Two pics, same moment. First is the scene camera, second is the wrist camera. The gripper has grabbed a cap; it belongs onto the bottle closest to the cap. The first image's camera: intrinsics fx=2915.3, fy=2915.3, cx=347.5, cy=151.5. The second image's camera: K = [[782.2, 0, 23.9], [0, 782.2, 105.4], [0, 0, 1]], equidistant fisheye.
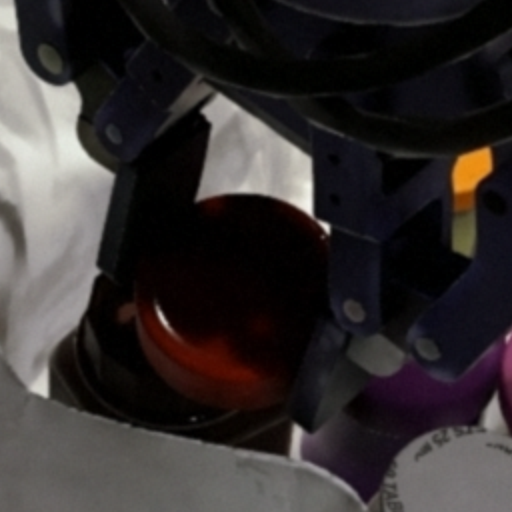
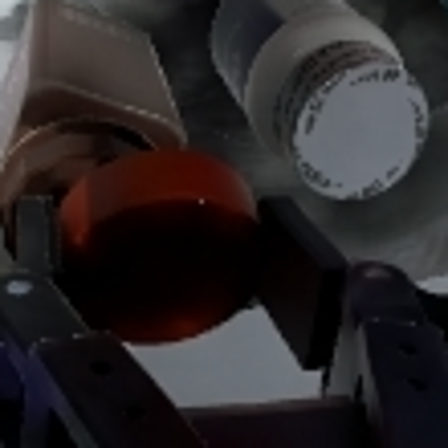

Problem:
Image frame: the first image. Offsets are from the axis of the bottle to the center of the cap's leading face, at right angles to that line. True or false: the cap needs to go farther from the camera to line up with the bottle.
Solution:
True
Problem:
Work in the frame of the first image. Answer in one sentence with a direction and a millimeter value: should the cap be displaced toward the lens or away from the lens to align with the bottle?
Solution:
It should be displaced 5.1 mm away from the lens.
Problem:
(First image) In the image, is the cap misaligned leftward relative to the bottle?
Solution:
No
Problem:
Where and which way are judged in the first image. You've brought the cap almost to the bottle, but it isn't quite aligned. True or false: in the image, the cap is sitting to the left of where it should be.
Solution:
False
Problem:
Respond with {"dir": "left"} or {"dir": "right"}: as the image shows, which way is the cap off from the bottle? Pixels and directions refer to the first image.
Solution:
{"dir": "right"}
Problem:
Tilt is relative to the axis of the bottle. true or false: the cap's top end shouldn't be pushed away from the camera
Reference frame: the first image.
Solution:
false
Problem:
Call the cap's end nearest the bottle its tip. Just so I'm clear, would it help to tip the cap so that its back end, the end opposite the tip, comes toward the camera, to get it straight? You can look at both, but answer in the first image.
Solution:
No
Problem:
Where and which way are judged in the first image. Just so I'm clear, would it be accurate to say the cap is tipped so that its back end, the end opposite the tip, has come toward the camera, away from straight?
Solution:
Yes
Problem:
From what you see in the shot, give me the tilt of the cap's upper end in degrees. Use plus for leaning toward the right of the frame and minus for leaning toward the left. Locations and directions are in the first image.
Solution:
-4°
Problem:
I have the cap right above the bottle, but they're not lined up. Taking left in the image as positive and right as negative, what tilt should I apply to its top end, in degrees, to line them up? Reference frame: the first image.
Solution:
-4°
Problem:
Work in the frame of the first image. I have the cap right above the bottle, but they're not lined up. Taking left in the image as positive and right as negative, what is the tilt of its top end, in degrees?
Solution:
4°
